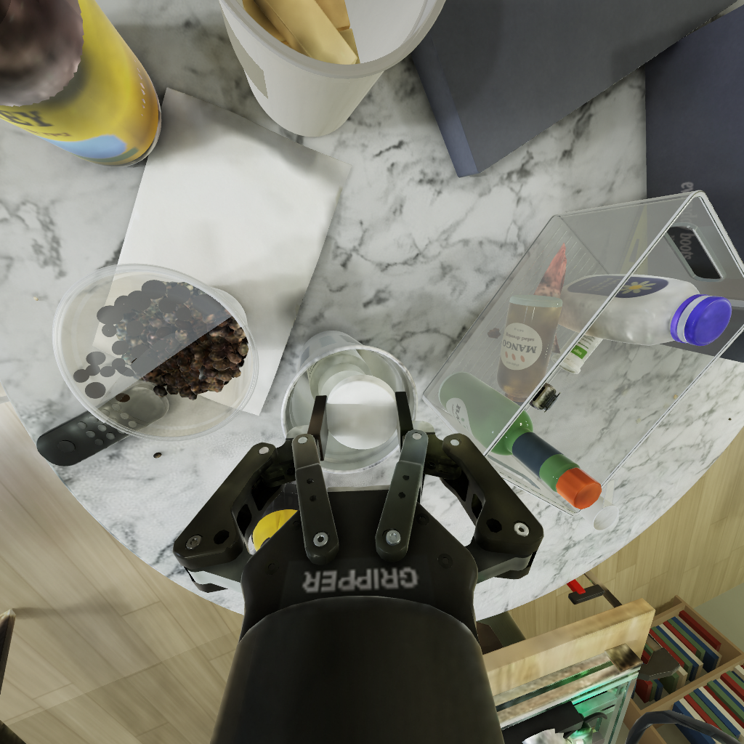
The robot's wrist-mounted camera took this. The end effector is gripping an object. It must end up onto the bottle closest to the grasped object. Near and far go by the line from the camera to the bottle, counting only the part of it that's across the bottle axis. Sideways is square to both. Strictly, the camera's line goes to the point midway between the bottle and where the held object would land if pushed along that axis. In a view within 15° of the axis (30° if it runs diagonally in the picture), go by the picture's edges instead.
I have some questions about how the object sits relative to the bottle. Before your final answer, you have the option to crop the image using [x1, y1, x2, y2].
[310, 350, 430, 470]
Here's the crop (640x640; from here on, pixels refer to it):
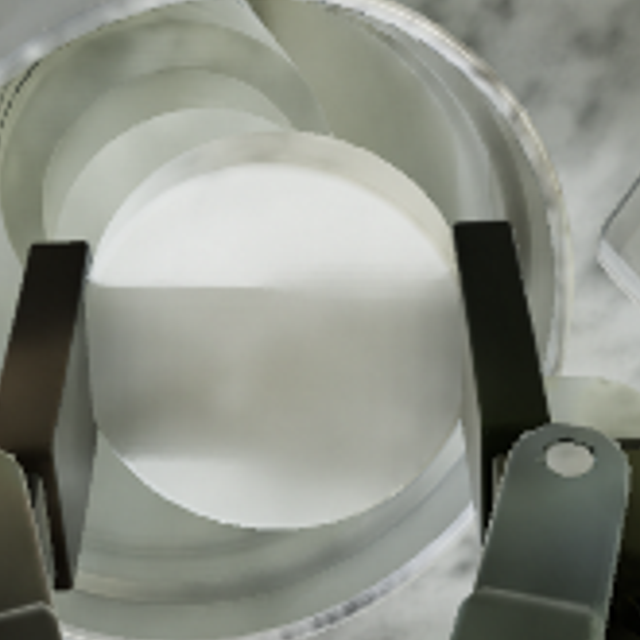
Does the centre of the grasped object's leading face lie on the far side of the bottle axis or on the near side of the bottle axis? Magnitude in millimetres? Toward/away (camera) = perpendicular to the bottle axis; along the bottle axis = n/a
Near side, 3.3 mm
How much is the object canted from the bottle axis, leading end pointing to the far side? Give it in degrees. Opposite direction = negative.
9
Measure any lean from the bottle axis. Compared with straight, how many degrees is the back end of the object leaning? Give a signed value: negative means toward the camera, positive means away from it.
-9°
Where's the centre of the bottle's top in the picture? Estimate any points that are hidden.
[199, 242]
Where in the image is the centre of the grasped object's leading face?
[279, 310]
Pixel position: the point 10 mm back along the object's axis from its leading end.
[275, 345]
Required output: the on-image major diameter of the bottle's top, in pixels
288 px
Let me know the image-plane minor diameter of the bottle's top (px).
256 px
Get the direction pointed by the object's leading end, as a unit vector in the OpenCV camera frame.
[0.01, -0.29, 0.96]
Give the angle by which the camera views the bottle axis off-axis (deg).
26 degrees
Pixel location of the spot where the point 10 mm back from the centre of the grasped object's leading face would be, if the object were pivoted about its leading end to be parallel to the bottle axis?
[298, 348]
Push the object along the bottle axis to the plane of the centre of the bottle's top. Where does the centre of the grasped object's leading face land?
[225, 206]
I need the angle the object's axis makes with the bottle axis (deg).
15 degrees
